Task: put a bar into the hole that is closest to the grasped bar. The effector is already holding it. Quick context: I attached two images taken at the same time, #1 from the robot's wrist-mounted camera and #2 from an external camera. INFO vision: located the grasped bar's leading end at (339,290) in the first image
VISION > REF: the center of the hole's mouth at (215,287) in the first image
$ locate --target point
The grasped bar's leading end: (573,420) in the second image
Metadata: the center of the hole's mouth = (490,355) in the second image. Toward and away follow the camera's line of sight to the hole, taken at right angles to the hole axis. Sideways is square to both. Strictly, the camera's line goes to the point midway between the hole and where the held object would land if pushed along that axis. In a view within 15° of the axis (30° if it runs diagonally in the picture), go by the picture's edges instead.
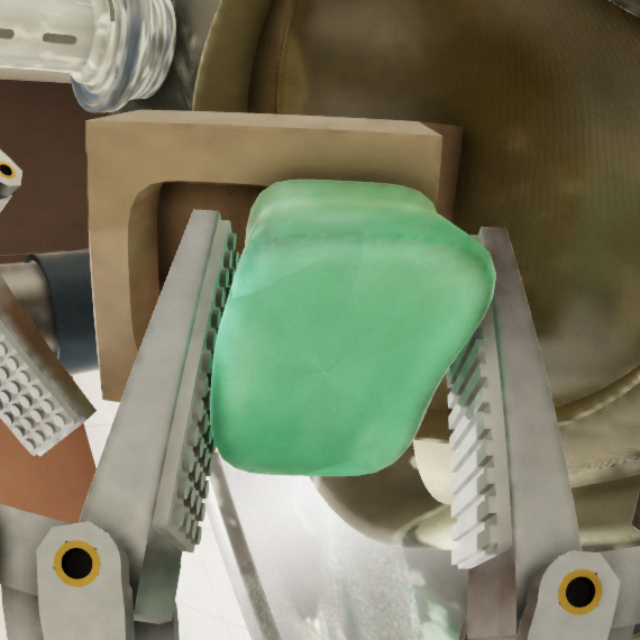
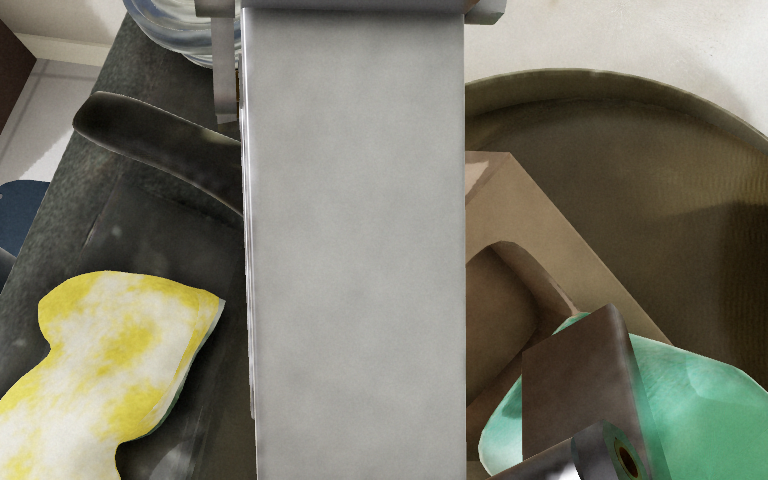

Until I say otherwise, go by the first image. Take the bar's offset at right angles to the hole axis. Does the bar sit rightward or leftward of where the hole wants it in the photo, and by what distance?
Rightward, 26.1 mm
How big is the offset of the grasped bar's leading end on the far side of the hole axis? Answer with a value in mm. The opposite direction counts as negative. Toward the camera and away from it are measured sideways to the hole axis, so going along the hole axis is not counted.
-8.7
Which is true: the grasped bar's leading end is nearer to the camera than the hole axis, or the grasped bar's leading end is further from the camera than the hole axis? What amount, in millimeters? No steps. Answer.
8.7 mm nearer
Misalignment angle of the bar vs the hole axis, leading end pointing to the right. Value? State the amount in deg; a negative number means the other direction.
1
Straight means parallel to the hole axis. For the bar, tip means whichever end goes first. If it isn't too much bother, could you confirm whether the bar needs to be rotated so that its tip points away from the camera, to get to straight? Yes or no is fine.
No
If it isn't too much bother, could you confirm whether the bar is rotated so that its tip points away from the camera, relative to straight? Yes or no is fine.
Yes
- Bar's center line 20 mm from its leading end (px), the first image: (339,320)
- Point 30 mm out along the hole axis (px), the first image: (182,346)
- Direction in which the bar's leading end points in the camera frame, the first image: [0.07, -0.09, 0.99]
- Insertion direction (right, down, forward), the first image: [0.07, -0.18, 0.98]
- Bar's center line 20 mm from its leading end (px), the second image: (632,447)
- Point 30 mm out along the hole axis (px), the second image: (562,398)
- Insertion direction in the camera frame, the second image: [-0.34, -0.13, 0.93]
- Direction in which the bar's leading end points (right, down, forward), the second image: [-0.40, -0.06, 0.92]
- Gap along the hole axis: 3.7 mm
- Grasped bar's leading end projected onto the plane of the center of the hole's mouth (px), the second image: (564,415)
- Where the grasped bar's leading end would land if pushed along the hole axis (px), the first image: (339,283)
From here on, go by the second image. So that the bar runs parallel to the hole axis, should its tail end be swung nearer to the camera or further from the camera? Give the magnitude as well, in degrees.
1 degree nearer
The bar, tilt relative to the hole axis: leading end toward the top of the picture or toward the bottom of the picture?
Down
